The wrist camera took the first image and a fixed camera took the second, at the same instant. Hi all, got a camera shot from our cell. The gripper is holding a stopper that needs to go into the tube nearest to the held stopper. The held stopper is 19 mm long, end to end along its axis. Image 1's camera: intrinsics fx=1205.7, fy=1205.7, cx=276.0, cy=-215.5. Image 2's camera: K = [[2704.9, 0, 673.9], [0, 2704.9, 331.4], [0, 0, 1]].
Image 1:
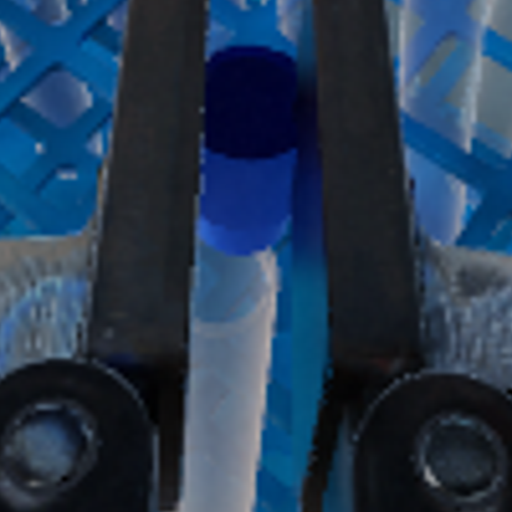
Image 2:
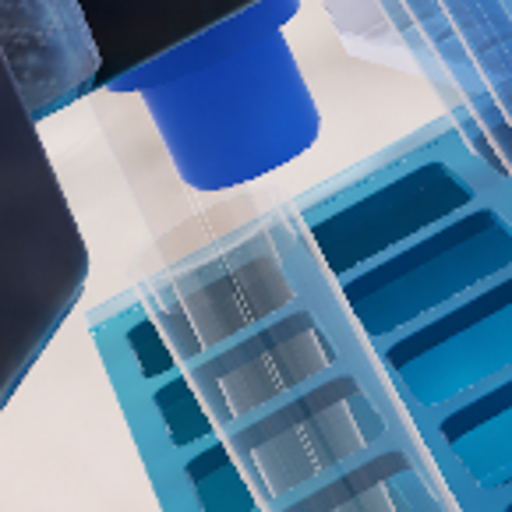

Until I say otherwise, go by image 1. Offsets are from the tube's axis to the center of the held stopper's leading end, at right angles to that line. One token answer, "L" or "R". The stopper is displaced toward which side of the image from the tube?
R

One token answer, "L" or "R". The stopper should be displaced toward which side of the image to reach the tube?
L

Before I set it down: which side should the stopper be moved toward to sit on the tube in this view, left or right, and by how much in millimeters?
Left, 2 millimeters

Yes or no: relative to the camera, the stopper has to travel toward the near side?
Yes

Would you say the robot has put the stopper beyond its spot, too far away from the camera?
Yes

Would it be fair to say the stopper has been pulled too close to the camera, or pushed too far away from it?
pushed

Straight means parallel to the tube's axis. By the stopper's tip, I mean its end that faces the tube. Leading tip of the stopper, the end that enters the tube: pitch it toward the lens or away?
Away
